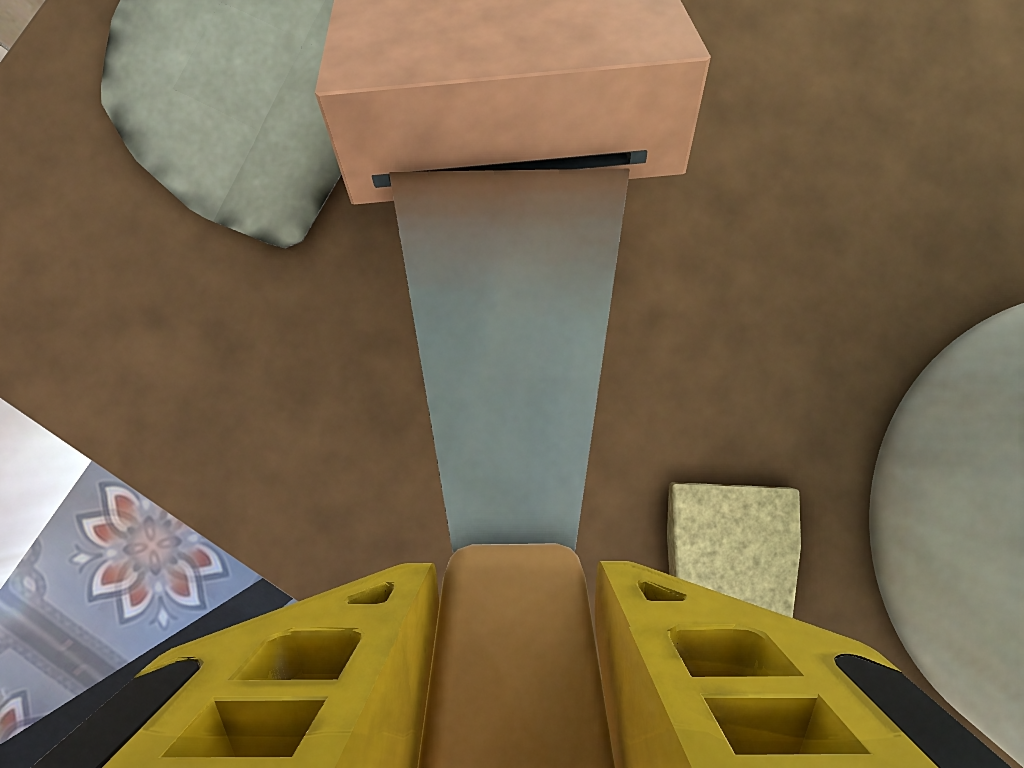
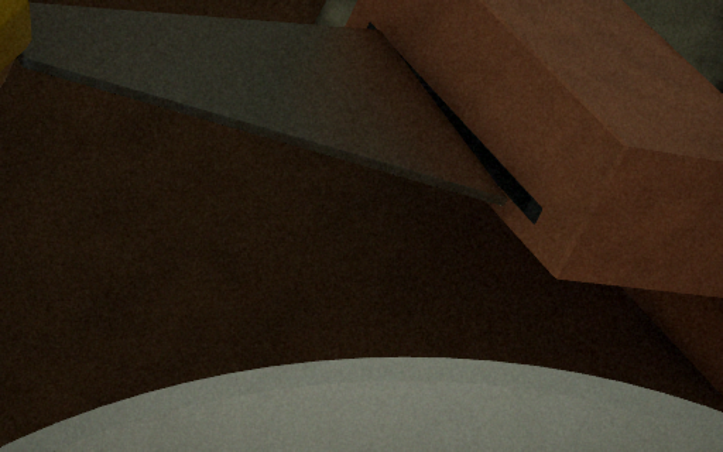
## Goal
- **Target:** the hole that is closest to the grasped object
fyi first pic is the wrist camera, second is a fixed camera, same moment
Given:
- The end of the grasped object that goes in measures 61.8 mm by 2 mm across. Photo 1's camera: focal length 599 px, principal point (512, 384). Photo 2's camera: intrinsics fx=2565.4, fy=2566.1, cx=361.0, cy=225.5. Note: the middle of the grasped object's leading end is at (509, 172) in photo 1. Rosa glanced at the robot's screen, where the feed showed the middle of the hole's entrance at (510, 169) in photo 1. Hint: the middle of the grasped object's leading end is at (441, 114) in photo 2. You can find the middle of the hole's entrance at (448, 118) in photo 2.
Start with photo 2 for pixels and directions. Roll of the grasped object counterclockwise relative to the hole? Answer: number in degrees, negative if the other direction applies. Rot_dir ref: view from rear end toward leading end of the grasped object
-2

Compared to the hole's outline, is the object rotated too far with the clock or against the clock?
with

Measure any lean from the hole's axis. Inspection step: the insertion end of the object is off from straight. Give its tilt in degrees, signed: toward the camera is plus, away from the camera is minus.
4°

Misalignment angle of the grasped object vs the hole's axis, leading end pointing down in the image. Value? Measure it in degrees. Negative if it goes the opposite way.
1
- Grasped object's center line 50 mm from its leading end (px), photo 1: (511, 320)
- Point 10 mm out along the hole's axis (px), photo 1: (513, 193)
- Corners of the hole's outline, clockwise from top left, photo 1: (387, 174), (631, 152), (629, 163), (390, 185)
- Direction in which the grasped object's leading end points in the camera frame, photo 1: [-0.01, -0.82, 0.57]
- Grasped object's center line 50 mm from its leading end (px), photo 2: (236, 76)
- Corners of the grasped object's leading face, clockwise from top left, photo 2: (382, 30), (509, 198), (505, 206), (378, 38)
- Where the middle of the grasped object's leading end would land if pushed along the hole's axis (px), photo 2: (448, 116)
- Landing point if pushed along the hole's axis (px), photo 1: (508, 167)

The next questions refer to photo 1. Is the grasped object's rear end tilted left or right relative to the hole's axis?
Left
